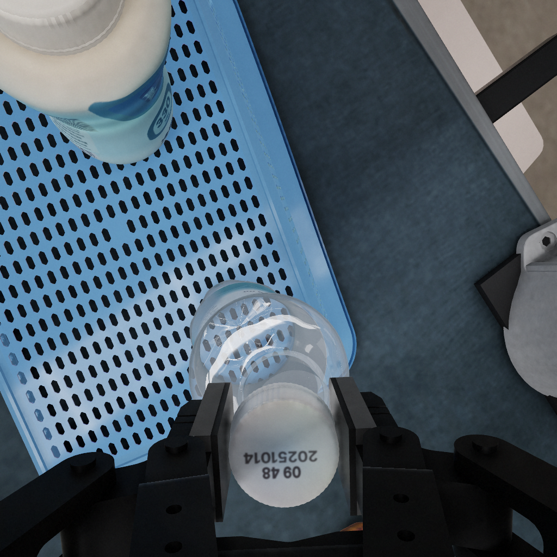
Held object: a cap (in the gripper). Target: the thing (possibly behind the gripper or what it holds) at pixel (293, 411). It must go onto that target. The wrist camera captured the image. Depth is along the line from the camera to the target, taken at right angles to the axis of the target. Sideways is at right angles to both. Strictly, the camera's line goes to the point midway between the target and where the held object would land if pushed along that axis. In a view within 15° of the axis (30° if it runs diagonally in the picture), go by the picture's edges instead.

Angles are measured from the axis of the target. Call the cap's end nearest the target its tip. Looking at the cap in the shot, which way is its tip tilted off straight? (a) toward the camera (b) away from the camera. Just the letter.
b
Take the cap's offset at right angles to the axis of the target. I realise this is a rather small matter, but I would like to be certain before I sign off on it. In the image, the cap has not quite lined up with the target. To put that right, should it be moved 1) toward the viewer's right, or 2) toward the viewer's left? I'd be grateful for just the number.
1
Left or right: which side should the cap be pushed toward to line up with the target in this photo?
right
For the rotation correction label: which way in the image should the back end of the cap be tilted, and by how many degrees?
Right, 7.8°
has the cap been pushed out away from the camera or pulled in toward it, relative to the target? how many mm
pushed out away from the camera, 2.7 mm
